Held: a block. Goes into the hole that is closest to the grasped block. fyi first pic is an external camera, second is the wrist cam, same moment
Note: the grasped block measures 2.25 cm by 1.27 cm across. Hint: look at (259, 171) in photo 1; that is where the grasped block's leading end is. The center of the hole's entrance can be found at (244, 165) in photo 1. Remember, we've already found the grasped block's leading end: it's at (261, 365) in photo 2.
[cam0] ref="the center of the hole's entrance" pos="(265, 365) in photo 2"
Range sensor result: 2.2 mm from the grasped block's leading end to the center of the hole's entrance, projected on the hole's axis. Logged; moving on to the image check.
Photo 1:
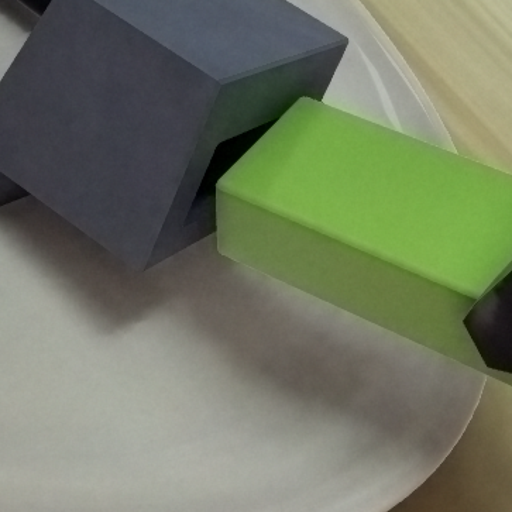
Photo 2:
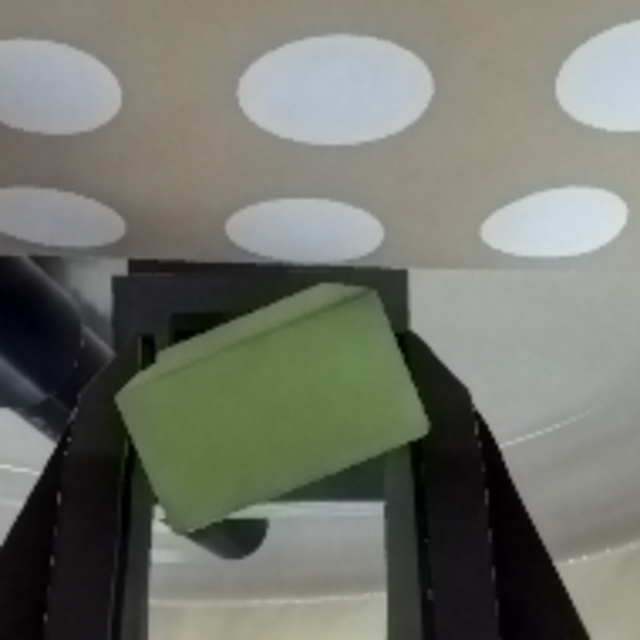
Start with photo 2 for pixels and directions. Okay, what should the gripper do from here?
Swing the block's tail end 12° up in the image, pivoting on its leading end. Twist it 22° clockwise, as seen from its tail end. Then push it straight in.
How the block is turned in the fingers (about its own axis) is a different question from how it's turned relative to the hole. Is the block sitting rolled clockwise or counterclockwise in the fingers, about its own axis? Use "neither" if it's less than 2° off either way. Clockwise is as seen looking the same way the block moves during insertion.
counterclockwise
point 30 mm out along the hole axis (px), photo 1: (426, 287)
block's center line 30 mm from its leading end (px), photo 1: (459, 254)
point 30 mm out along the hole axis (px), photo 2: (266, 321)
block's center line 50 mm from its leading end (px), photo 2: (268, 393)
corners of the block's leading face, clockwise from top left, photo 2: (156, 352), (327, 280), (367, 377), (196, 448)
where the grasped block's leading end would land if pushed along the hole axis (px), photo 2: (261, 367)
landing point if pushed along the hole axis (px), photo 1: (246, 162)
